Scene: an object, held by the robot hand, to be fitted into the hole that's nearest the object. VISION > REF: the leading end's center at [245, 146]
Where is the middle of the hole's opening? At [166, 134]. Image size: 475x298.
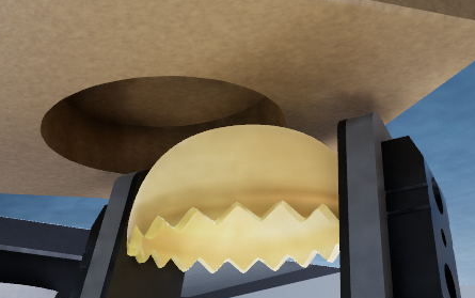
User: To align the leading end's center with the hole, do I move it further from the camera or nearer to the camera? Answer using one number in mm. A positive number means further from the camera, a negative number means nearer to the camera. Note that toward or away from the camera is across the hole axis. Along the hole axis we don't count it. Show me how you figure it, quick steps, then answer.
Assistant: Leading end at [245, 146], hole at [166, 134]
Gap along the axis ≈ 2.9 mm
Pushed straight in, it lands at [244, 133]
Its miss has a component of 3.5 px further from the camera
Scale that way ≈ 1.93 px/mm
Offset = 3.5 / 1.93 = 1.8 mm
Answer: -1.8

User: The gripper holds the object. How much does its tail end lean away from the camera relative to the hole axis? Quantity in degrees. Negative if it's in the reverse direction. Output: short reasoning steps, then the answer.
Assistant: Leading end at [245, 146]
20 mm back along its center line: [250, 243]
If it were straight, that would be at [253, 243]
The difference has a component of 0.3 px further from the camera
At about 1.26 px/mm, that's 0.3 / 1.26 = 0.2 mm
Its tail end leans asin(0.2 / 20) = 1° that way, so its leading end points nearer to the camera
Answer: 1
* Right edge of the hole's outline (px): [285, 128]
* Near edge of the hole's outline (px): [154, 76]
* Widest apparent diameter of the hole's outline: 246 px
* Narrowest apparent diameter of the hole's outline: 99 px
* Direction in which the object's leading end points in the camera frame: [-0.04, -0.89, 0.45]
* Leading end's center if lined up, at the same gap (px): [166, 147]
